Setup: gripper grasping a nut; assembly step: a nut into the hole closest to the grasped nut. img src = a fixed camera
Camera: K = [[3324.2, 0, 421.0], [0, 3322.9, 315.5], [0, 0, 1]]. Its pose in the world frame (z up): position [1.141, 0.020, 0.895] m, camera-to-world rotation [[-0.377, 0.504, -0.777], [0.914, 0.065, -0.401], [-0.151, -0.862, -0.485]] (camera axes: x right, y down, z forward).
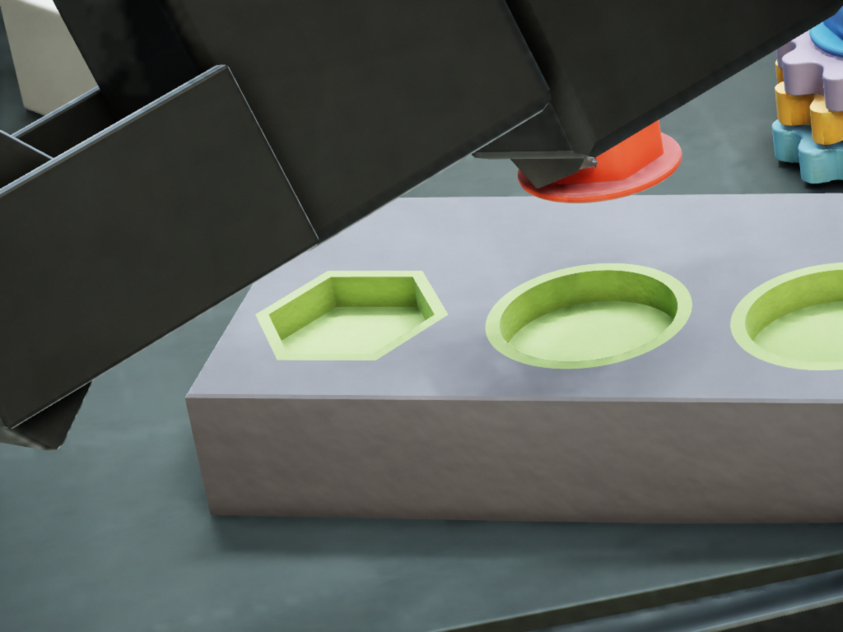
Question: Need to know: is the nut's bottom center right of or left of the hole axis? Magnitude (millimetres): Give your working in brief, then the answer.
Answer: Bottom at x=600, y=170, hole at x=588, y=314
Gap along the axis ≈ 34.1 mm
Pushed straight in, it lands at x=620, y=310
Its miss has a component of 32.2 px right
Scale that way ≈ 4.68 px/mm
Offset = 32.2 / 4.68 = 6.9 mm
So: Right, 6.9 mm
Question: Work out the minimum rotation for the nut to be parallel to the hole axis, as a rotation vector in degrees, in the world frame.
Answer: [-2, 3, 0]
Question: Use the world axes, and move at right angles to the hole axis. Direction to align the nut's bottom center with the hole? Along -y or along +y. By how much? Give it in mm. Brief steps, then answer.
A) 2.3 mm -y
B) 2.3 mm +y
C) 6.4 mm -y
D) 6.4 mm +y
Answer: Move right ≈ -6.9 mm, along [-0.40, 0.92, 0.00]
Move farther from the camera ≈ 0.2 mm, along [-0.92, -0.40, 0.00]
y: -6.9 × 0.92 + 0.2 × -0.4 = -6.4 mm
So: C
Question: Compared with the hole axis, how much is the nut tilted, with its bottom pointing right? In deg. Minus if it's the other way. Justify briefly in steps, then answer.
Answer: Bottom at x=600, y=170
10 mm back along its center line: x=593, y=126
If it were straight, that would be at x=594, y=127
The difference has a component of 0.5 px left
At about 4.83 px/mm, that's 0.5 / 4.83 = 0.1 mm
Its tail end leans asin(0.1 / 10) = 1° that way, so its bottom points right
So: 1
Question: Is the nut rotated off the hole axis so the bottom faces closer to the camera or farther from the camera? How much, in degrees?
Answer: Closer, 4°
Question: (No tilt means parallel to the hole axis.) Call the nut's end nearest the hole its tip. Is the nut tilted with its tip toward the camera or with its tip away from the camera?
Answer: It's tilted 4° with its tip toward the camera.
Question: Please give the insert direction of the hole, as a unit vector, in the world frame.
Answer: [0.00, 0.00, -1.00]
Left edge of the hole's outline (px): x=499, y=327
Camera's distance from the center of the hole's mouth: 71.2 cm
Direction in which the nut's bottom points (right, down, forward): [0.16, 0.89, 0.43]
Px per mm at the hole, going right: 4.7
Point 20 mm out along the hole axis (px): x=576, y=233
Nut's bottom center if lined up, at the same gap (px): x=567, y=174
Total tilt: 4°
